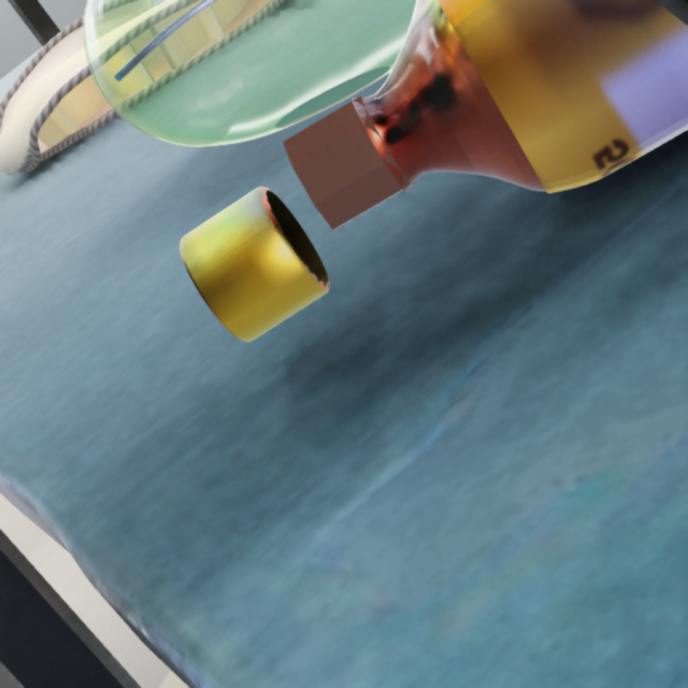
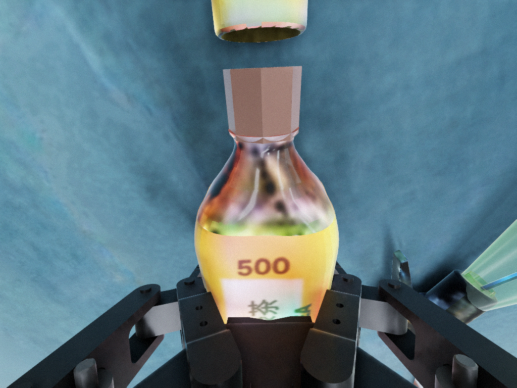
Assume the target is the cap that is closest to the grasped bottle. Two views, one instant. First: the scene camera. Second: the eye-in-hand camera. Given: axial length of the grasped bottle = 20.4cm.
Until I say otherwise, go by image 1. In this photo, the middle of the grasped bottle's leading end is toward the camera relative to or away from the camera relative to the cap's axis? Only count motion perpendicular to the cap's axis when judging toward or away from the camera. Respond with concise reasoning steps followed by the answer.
Image 1: leading end at (310, 185), cap at (297, 236)
Image 2: leading end at (261, 67), cap at (260, 35)
Let g be the gap along the axis, d the offset away from image 1's camera, and s the offset downward in image 1
s ≈ -9.2 mm
In image 1 it looks 10.1 mm out along the axis: 0.99 g + 0.16 d = 10.1
In image 2 it looks 0.1 mm across the axis (right is positive): 0.95 d - 0.3 s = 0.1
Solving: g = 10.7 mm, d = -2.8 mm
Answer: toward

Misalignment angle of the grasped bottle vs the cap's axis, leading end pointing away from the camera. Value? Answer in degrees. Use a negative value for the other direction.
0

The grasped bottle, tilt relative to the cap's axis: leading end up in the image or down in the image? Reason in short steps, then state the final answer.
Leading end at (310, 185)
50 mm back along its center line: (479, 86)
If it were straight, that would be at (474, 78)
The difference has a component of 9.6 px down in the image
At about 3.97 px/mm, that's 9.6 / 3.97 = 2.4 mm
Its tail end leans asin(2.4 / 50) = 3° that way, so its leading end points up in the image
Answer: up
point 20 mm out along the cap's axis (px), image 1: (361, 195)
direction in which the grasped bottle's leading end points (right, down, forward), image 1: [-0.86, 0.49, 0.16]
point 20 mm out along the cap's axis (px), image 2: (262, 95)
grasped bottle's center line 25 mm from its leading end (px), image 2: (263, 138)
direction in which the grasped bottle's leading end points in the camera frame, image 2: [-0.04, -0.87, -0.50]
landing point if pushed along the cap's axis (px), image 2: (260, 30)
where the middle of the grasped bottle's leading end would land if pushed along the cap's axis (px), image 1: (276, 208)

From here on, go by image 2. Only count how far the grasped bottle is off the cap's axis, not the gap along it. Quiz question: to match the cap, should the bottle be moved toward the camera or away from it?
Away from it

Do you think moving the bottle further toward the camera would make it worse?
Yes

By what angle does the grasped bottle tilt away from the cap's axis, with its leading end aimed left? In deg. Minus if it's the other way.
-1
